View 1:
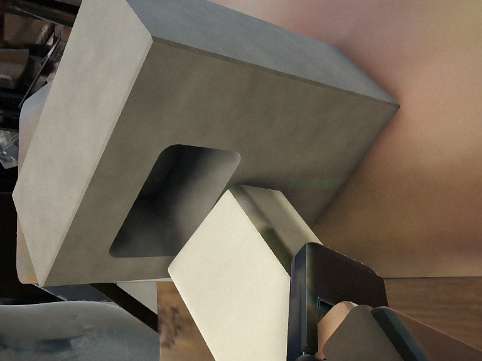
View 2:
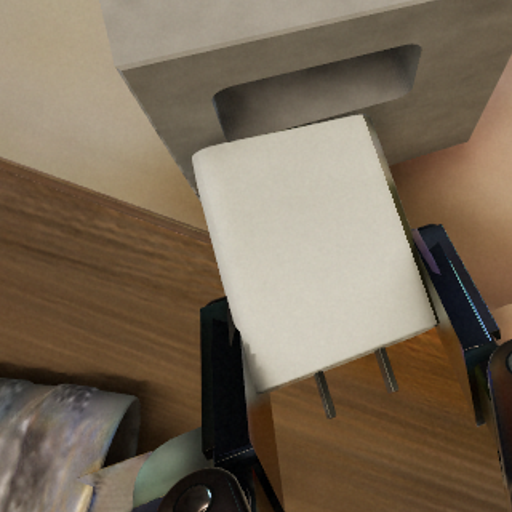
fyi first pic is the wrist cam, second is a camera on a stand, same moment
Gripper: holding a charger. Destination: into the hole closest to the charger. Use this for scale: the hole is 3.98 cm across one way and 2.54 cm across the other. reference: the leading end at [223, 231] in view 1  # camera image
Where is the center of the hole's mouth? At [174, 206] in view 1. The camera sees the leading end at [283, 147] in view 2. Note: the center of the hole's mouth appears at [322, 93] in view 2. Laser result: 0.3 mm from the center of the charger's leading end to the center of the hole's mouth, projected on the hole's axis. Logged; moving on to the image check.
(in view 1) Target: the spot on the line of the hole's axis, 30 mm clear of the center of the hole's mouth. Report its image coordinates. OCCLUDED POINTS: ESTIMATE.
[224, 295]
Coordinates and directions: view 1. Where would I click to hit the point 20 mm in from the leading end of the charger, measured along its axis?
[256, 283]
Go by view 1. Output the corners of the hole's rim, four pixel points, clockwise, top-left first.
[164, 142], [246, 152], [182, 255], [104, 258]
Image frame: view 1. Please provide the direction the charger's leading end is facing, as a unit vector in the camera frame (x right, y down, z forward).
[-0.48, -0.66, 0.57]
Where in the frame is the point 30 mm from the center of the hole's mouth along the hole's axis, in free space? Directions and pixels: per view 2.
[370, 234]
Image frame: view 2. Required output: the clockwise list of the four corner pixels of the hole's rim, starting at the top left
[207, 92], [424, 38], [410, 95], [227, 144]
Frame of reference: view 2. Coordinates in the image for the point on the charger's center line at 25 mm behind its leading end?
[315, 253]
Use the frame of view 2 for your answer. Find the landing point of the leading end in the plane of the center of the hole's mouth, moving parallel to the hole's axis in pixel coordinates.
[283, 146]
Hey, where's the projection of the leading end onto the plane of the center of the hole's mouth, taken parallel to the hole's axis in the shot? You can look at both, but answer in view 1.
[223, 230]
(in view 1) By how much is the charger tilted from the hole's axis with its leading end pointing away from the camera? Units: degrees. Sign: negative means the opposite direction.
-1
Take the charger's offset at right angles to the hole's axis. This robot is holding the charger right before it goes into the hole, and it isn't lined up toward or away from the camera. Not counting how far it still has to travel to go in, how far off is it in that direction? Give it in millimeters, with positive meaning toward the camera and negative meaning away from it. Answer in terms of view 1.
-22.5 mm
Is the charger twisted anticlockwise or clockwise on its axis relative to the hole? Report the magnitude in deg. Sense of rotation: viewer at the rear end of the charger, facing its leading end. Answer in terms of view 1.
6 degrees clockwise
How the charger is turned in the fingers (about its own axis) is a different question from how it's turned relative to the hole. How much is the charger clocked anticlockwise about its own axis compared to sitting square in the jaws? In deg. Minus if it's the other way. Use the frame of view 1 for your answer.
-9
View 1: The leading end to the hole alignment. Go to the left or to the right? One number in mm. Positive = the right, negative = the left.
-8.2
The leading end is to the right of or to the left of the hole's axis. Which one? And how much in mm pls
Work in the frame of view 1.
8.2 mm right
